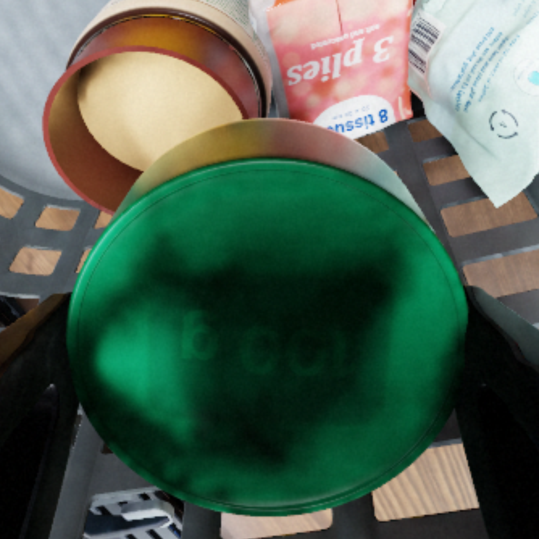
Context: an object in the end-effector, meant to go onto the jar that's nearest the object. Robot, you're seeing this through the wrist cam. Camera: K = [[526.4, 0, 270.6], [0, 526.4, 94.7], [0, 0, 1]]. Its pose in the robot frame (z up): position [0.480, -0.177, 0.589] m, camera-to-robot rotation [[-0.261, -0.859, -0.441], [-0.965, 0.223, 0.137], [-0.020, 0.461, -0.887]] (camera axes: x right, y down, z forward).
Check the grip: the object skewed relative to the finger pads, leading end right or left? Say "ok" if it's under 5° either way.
ok
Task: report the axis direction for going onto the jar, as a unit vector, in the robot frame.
[0.00, 0.00, -1.00]
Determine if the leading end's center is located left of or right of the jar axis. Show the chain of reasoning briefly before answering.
Leading end at [268, 274], jar at [149, 143]
Gap along the axis ≈ 43.1 mm
Pushed straight on, it lands at [272, 157]
Its miss has a component of 123.5 px right
Scale that way ≈ 3.58 px/mm
Offset = 123.5 / 3.58 = 34.5 mm
Final answer: right
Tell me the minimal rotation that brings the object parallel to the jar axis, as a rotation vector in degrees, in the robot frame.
[-5, -15, 0]
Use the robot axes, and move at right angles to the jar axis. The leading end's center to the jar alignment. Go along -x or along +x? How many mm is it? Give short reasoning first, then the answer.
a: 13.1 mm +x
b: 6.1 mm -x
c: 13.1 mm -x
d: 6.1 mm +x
Move right ≈ -34.5 mm, along [-0.48, -0.88, 0.00]
Move farther from the camera ≈ 3.9 mm, along [-0.88, 0.48, 0.00]
x: -34.5 × -0.48 + 3.9 × -0.88 = 13.1 mm
Final answer: a
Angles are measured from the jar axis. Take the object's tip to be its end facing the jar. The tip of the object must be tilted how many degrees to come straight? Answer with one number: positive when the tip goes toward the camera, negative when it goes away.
+16°
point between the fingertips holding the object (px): [268, 316]
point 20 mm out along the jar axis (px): [130, 188]
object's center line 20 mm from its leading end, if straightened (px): [266, 361]
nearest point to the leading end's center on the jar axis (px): [102, 257]
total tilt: 16°
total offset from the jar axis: 34.7 mm
